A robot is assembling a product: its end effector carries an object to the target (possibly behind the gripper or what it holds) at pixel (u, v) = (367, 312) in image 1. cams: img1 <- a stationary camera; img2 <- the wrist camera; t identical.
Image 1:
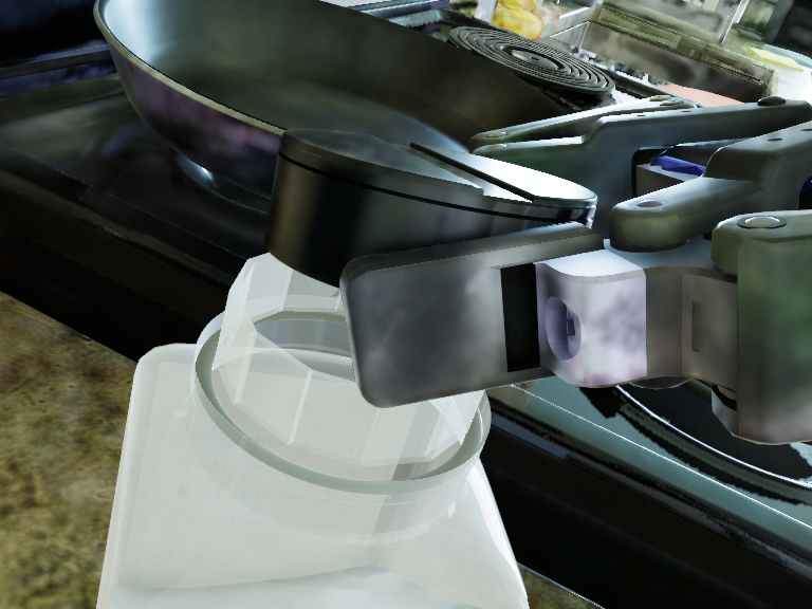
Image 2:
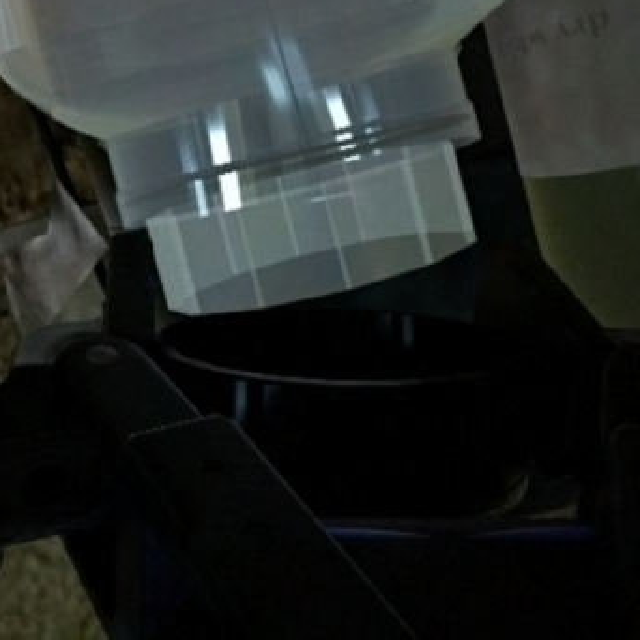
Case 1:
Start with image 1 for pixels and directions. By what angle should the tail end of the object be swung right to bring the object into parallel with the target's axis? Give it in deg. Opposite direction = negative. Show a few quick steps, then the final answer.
Leading end at (418,268)
10 mm back along its center line: (430,214)
If it were straight, that would be at (435,219)
The difference has a component of 6.1 px left
At about 5.76 px/mm, that's 6.1 / 5.76 = 1.1 mm
Its tail end leans asin(1.1 / 10) = 6° that way, so its leading end points right
Answer: +6
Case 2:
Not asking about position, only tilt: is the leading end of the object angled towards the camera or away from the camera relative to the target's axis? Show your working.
If it were straight, the object would be seen about 64° from end-on
It's seen about 77° from end-on
Its tail end leans 77 - 64 = 13° away from the camera, so its leading end points towards the camera
Answer: Towards
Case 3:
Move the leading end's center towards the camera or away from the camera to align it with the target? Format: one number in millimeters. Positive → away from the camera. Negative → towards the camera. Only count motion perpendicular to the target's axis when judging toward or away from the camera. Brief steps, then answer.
Image 1: leading end at (418,268), target at (367,312)
Image 2: leading end at (333,339), target at (320,269)
Let g be the gap along the axis, d the offset away from image 1's camera, and s the offset to the right in image 1
s ≈ 6.4 mm
In image 1 it looks 10.1 mm out along the axis: 0.87 g + 0.49 d - 0.01 s = 10.1
In image 2 it looks -0.6 mm across the axis (right is positive): -0.91 d + 0.42 s = -0.6
Solving: g = 9.6 mm, d = 3.6 mm
Answer: -3.6
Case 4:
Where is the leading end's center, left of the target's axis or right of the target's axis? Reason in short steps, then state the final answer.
Leading end at (418,268), target at (367,312)
Gap along the axis ≈ 9.6 mm
Pushed straight on, it lands at (403,313)
Its miss has a component of 35.5 px right
Scale that way ≈ 5.53 px/mm
Offset = 35.5 / 5.53 = 6.4 mm
Answer: Right
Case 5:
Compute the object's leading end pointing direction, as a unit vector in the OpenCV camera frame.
[-0.20, 0.95, 0.26]
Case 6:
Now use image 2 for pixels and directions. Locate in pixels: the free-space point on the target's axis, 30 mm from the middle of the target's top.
(367,453)
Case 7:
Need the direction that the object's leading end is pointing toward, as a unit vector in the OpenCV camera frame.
[-0.01, -1.00, -0.06]
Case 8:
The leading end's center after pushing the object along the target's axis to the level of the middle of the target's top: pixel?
(317,277)
